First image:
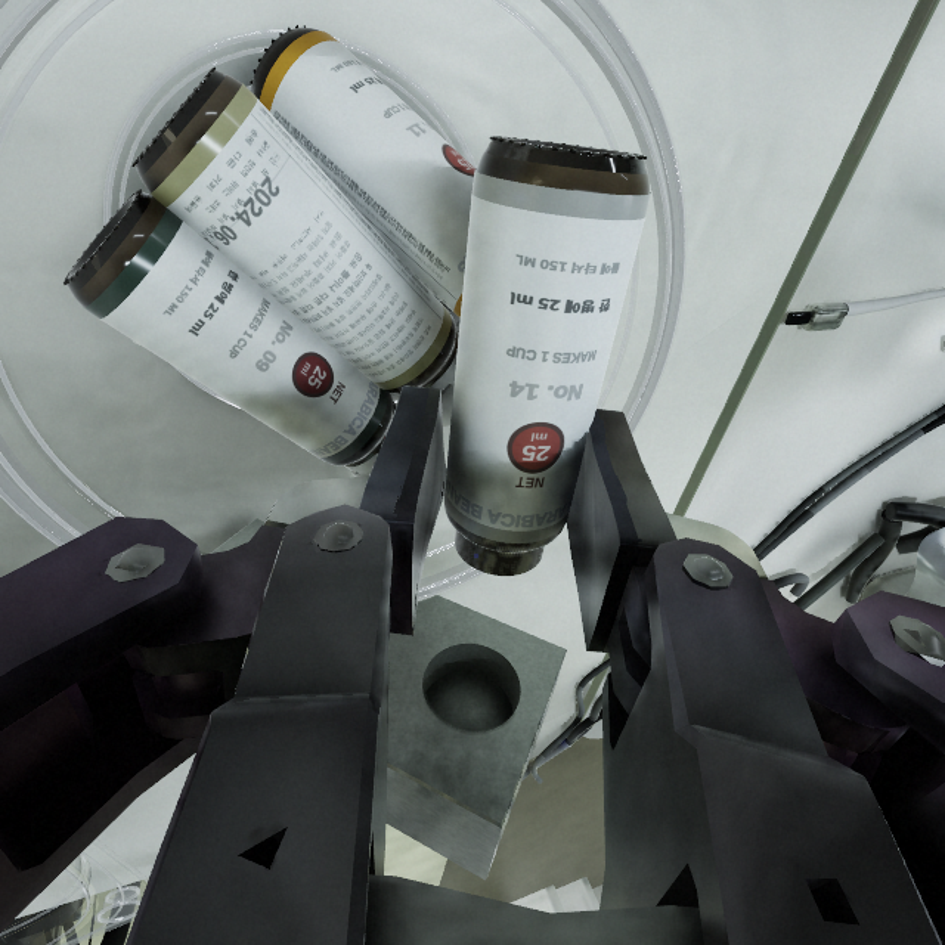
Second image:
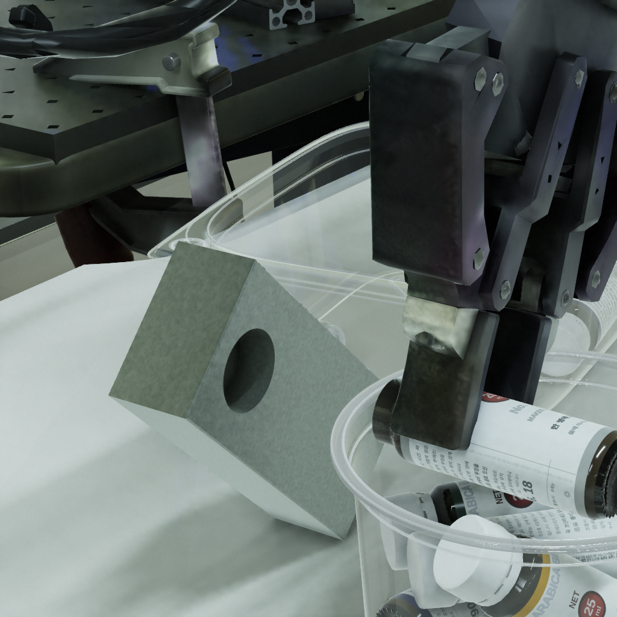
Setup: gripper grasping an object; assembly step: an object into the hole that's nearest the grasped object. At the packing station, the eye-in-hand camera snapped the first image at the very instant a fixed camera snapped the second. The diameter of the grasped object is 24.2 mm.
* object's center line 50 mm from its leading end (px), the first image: [541, 298]
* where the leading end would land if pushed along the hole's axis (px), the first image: [473, 684]
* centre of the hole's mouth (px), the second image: [249, 371]
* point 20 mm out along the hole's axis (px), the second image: [306, 387]

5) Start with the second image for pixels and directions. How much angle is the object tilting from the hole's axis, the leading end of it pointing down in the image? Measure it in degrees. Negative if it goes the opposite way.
-0.9

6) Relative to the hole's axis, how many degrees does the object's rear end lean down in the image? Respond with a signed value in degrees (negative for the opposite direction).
0.9
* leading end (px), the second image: [390, 410]
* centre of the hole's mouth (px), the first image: [471, 684]
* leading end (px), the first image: [498, 544]

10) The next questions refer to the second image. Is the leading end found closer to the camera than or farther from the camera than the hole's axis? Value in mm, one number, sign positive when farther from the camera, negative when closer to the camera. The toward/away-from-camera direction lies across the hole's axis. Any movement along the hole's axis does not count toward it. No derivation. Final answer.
-1
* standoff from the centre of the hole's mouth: 48 mm
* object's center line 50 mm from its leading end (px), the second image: [550, 458]
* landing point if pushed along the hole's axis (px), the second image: [248, 370]
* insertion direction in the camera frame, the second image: [-0.82, -0.21, 0.53]
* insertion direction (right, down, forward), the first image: [-0.10, 0.82, 0.57]

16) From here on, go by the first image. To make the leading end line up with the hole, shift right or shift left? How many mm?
left, 1 mm
